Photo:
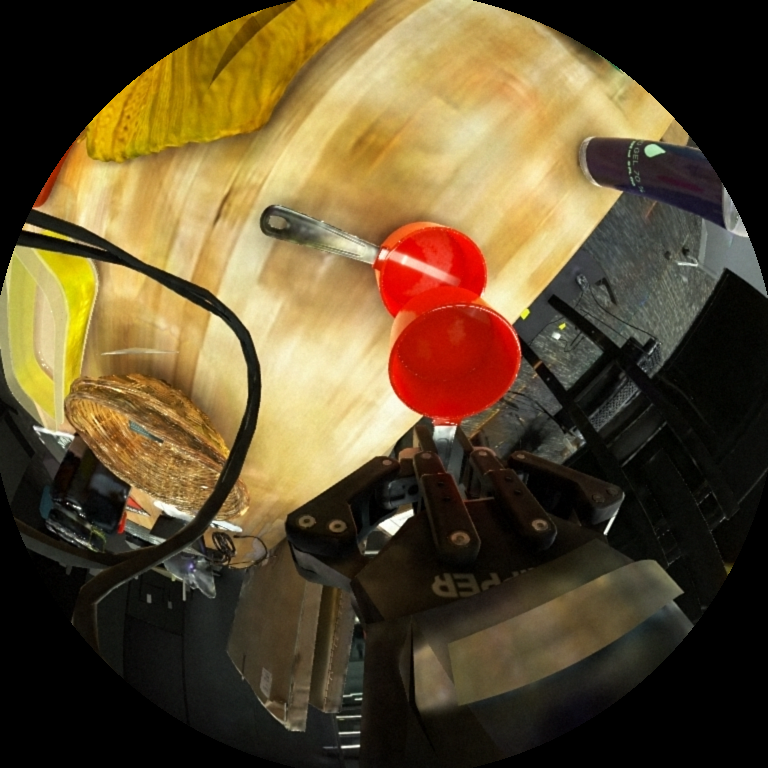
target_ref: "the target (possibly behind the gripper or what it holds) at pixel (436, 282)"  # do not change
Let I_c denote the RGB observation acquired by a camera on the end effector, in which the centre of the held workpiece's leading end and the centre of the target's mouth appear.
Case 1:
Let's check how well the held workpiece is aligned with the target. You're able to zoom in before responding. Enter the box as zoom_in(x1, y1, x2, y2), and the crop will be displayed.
zoom_in(300, 160, 560, 420)
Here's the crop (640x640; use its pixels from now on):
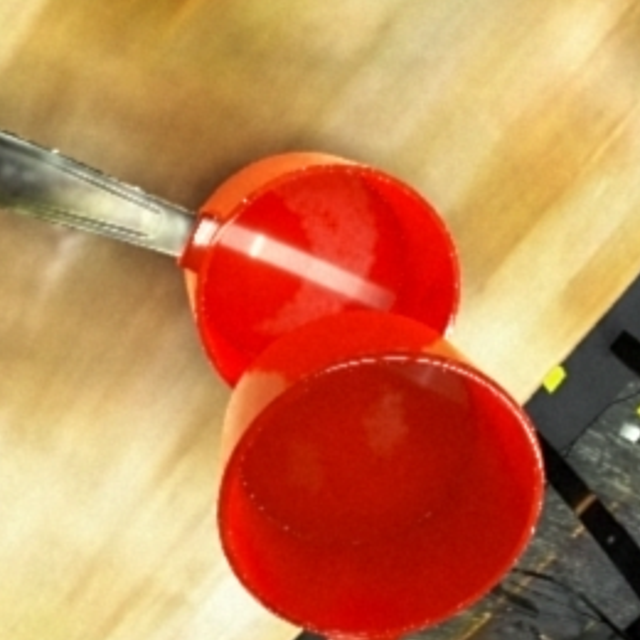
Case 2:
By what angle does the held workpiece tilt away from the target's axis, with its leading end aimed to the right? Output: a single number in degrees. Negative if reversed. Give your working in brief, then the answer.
Leading end at (356, 437)
30 mm back along its center line: (386, 508)
If it were straight, that would be at (404, 519)
The difference has a component of 19.3 px to the left
At about 4.9 px/mm, that's 19.3 / 4.9 = 3.9 mm
Its rear end leans asin(3.9 / 30) = 7° that way, so its leading end points to the right
Answer: 7
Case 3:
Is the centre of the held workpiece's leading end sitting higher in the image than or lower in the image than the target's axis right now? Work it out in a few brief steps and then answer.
Leading end at (356, 437), target at (335, 301)
Gap along the axis ≈ 38.4 mm
Pushed straight in, it lands at (312, 365)
Its miss has a component of 64.5 px toward the bottom of the picture
Scale that way ≈ 3.47 px/mm
Offset = 64.5 / 3.47 = 18.6 mm
Answer: Lower
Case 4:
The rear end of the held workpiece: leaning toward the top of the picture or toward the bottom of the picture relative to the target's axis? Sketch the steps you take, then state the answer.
Leading end at (356, 437)
30 mm back along its center line: (386, 508)
If it were straight, that would be at (404, 519)
The difference has a component of 11.4 px toward the top of the picture
At about 4.36 px/mm, that's 11.4 / 4.36 = 2.6 mm
Its rear end leans asin(2.6 / 30) = 5° that way, so its leading end points toward the bottom of the picture
Answer: Up
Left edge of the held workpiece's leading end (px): (223, 436)
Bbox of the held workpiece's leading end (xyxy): [223, 308, 480, 546]
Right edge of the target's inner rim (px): (453, 304)
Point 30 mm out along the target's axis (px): (374, 346)
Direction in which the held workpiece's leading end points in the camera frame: [0.00, -0.58, 0.82]
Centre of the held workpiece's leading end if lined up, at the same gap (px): (387, 361)
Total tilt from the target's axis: 9°
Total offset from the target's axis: 19.2 mm
